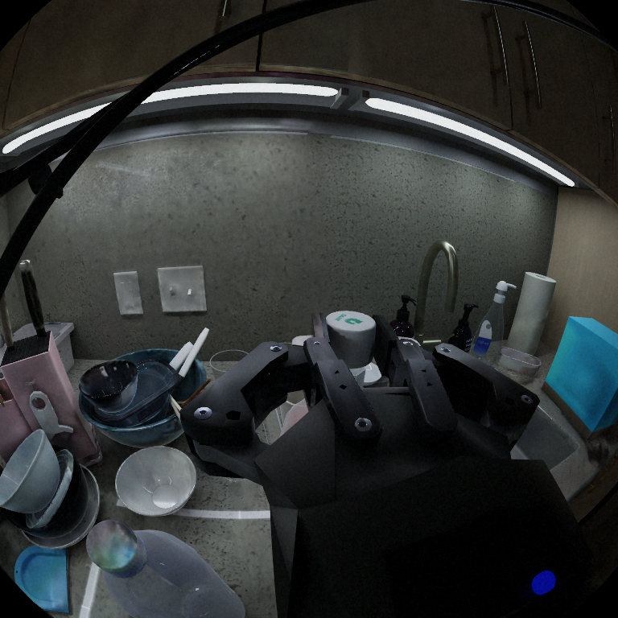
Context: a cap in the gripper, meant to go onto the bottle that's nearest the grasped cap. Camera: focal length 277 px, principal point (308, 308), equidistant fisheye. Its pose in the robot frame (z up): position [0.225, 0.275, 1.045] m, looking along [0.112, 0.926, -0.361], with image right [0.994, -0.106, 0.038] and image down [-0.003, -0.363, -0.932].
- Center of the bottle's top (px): (346, 365)
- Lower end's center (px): (346, 354)
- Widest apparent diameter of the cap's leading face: 53 px
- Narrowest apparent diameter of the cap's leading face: 27 px
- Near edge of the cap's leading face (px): (345, 369)
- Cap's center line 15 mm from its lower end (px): (349, 332)
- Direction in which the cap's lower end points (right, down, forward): [-0.04, 0.92, 0.38]
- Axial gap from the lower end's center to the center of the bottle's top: 15.6 mm
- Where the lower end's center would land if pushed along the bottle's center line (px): (344, 375)

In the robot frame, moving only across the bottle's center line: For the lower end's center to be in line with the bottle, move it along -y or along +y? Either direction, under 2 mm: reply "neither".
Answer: +y

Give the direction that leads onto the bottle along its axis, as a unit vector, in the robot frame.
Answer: [0.00, 0.00, -1.00]

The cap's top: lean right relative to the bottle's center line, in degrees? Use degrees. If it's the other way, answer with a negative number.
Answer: 0.1

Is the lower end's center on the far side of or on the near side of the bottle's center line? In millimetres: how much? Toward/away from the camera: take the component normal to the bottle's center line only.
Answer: Near side, 12.1 mm

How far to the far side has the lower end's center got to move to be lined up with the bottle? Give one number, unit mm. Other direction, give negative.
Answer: 12.1

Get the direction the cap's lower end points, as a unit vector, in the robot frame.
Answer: [0.00, 0.02, -1.00]

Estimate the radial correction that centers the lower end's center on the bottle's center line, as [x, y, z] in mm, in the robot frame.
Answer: [3.9, 11.5, 0.0]

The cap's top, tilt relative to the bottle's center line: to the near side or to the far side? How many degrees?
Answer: Near side, 1.1 degrees

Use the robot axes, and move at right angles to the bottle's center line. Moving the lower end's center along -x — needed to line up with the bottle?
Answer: No
